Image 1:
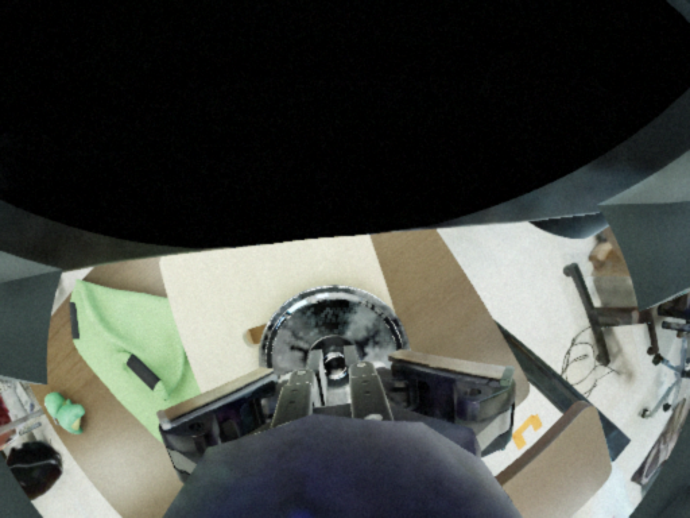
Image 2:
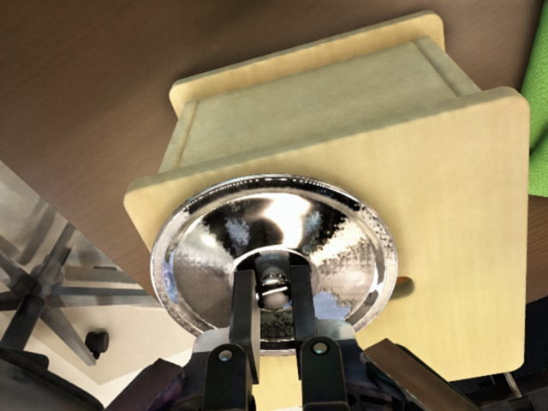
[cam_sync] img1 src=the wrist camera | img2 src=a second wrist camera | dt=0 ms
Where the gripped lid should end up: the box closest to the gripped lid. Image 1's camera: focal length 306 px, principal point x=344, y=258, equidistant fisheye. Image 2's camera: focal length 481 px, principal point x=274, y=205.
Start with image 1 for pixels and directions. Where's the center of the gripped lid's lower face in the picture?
x=334, y=361
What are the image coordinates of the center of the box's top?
x=282, y=331
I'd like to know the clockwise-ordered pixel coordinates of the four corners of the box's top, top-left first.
x=156, y=256, x=353, y=187, x=421, y=396, x=227, y=450
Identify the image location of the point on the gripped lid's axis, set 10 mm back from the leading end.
x=334, y=365
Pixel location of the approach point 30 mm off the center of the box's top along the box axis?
x=274, y=341
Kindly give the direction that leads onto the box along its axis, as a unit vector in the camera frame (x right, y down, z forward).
[-0.05, 0.05, 1.00]
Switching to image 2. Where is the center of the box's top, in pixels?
x=350, y=295
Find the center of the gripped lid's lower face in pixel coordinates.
x=274, y=275
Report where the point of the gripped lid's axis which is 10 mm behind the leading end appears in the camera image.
x=274, y=293
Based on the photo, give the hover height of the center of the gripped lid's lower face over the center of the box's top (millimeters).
8 mm
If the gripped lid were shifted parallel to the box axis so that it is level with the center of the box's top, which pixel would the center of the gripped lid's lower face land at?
x=274, y=262
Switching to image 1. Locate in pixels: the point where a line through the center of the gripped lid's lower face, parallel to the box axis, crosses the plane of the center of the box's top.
x=334, y=357
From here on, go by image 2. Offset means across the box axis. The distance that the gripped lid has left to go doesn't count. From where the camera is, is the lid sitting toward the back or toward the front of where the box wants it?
front
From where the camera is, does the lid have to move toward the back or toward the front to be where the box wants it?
back
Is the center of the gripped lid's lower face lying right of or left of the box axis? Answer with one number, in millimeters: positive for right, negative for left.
-31
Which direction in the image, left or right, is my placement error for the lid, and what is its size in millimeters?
Left, 31 mm
